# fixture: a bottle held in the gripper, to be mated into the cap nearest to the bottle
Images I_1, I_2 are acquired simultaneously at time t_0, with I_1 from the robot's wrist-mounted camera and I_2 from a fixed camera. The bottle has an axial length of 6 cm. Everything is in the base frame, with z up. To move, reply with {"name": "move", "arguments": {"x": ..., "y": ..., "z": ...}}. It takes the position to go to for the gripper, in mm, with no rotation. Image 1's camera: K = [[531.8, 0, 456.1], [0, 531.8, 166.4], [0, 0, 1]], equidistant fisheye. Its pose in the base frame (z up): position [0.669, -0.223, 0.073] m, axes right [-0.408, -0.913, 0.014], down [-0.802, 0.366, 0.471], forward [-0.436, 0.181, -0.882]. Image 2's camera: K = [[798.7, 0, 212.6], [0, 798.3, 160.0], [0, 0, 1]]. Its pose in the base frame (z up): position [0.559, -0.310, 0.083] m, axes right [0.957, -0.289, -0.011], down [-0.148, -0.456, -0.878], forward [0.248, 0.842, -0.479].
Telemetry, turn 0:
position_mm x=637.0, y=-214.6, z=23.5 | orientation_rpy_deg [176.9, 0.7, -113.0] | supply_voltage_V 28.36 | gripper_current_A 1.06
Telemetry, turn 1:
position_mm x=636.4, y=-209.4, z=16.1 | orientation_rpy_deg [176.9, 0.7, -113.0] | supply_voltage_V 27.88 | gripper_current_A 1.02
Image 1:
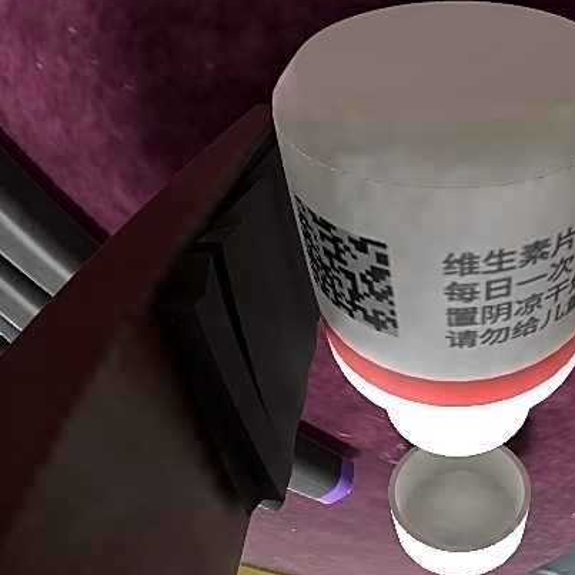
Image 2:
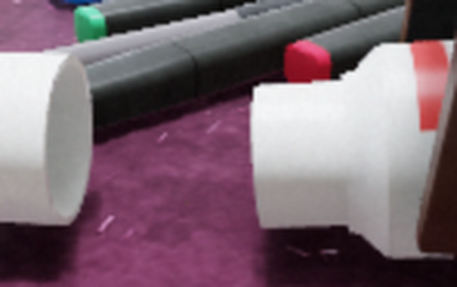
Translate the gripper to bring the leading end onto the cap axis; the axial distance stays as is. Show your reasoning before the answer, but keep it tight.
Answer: Now at x=636.4, y=-209.4, z=16.1
Move by x=0.0, y=0.1, z=1.7
x: 636.4 + 0.0 = 636.4
y: -209.4 + 0.1 = -209.3
z: 16.1 + 1.7 = 17.8
Final answer: {"name": "move", "arguments": {"x": 636.4, "y": -209.3, "z": 17.8}}
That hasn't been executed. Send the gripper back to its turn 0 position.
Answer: {"name": "move", "arguments": {"x": 637.0, "y": -214.6, "z": 23.5}}
